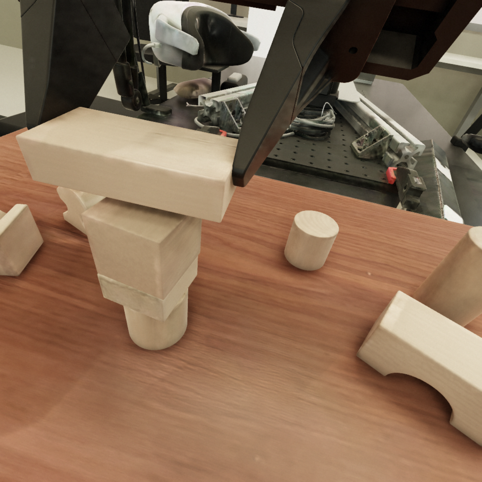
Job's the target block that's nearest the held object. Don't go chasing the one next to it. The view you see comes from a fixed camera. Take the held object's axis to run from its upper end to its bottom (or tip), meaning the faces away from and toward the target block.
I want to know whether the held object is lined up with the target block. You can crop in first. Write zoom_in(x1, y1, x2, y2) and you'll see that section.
zoom_in(0, 90, 300, 390)
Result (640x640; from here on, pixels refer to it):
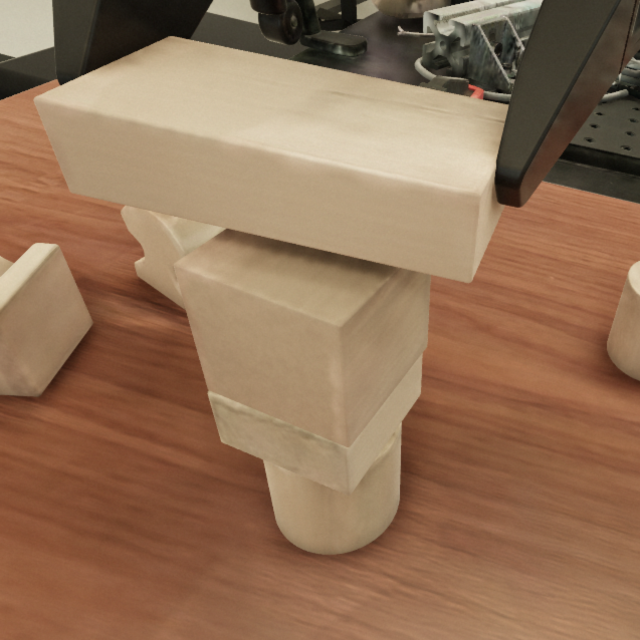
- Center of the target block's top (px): (313, 245)
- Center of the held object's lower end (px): (311, 190)
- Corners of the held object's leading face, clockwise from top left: (68, 194), (189, 117), (514, 187), (470, 285)
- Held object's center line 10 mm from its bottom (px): (304, 130)
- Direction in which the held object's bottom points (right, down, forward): [-0.12, 0.74, 0.66]

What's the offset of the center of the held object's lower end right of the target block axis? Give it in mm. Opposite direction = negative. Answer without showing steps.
0

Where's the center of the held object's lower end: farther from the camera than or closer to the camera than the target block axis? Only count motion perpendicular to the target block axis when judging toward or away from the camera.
Farther

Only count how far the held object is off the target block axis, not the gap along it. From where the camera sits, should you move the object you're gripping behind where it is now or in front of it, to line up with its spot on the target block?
In front

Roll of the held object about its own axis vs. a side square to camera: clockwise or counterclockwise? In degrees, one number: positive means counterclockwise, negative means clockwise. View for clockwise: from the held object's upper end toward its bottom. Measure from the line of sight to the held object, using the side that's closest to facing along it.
-29

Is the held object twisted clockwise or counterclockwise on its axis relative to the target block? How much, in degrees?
Counterclockwise, 8°

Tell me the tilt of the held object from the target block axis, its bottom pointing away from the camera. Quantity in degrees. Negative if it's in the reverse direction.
1

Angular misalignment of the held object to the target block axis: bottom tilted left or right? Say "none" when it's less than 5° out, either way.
none
